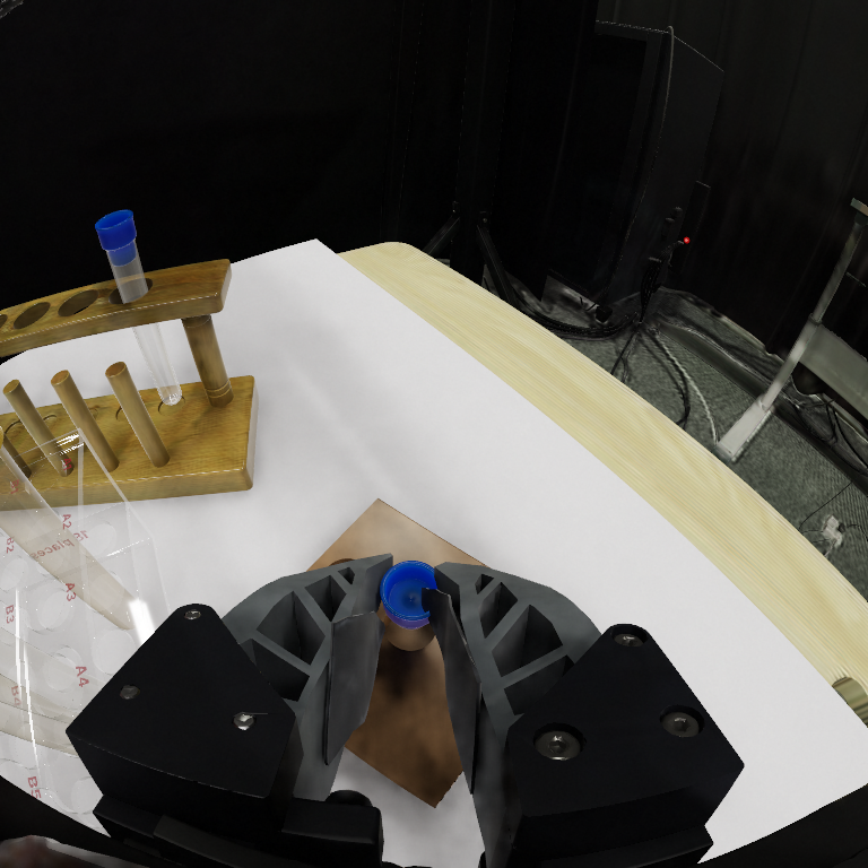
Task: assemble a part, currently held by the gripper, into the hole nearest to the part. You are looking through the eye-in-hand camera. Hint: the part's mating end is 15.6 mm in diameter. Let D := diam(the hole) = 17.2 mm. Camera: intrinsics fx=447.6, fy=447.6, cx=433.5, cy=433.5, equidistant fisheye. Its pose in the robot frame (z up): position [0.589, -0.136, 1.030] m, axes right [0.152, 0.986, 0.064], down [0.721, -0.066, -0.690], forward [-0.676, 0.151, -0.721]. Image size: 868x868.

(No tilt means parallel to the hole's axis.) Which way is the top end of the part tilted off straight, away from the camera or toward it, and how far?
Toward the camera, 3.6 degrees

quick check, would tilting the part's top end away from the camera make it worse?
no

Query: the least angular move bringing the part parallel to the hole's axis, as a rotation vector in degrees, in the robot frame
[0, -4, 0]

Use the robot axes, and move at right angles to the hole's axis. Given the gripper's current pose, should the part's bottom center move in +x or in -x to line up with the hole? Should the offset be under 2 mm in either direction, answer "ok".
ok

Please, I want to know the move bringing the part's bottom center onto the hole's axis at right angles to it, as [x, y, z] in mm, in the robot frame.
[-1.0, 0.2, 0.0]
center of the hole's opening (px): [410, 625]
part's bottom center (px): [410, 612]
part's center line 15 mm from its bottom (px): [412, 595]
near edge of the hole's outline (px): [408, 650]
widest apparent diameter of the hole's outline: 53 px
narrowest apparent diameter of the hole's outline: 49 px
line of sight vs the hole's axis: 19.2°
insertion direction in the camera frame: [-0.06, 0.69, 0.72]
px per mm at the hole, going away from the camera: 2.9
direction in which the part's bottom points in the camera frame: [-0.07, 0.64, 0.76]
